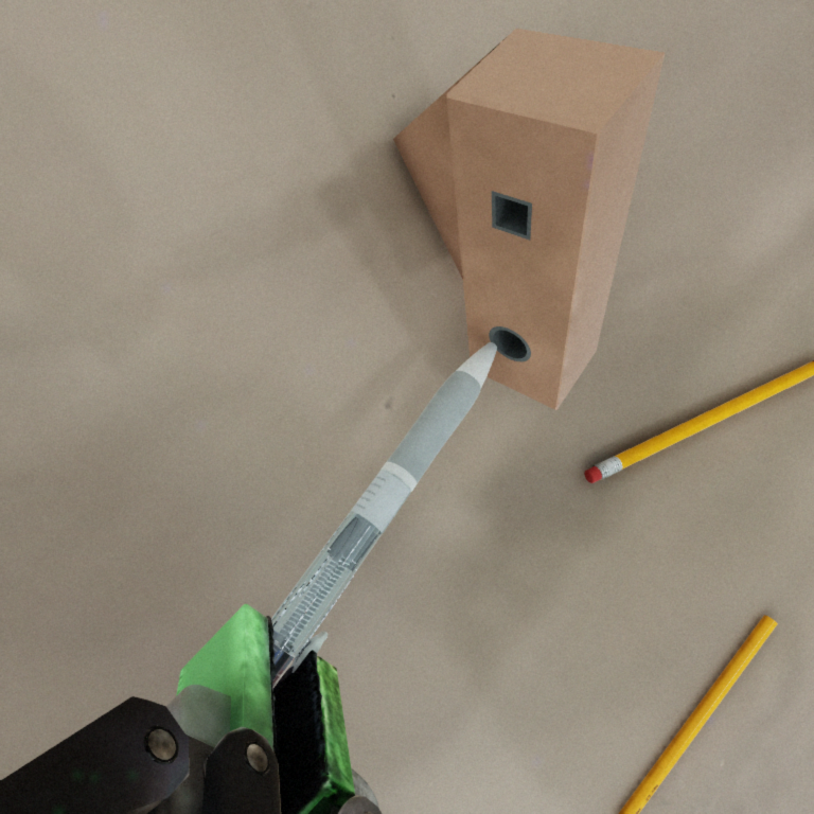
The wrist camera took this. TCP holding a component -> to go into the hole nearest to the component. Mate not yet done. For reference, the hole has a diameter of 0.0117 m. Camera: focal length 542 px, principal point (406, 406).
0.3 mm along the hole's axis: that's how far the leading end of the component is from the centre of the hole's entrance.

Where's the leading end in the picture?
(492, 345)
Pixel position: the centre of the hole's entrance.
(509, 344)
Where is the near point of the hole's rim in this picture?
(516, 335)
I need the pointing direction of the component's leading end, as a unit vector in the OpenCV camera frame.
[0.56, -0.74, 0.37]
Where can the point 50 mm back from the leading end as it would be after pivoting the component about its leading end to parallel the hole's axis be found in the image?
(398, 468)
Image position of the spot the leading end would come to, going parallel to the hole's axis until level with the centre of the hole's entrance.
(493, 345)
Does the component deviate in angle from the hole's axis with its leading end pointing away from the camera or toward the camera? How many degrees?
Away, 1°
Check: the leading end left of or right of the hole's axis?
Left
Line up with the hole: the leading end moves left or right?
Right
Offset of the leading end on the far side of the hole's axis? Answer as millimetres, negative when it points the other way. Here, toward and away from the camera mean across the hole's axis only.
6
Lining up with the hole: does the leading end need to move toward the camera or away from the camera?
Toward
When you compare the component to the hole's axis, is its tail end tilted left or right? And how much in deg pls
Right, 2°
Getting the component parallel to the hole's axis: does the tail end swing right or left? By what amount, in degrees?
Left, 2°
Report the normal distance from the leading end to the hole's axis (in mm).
7 mm
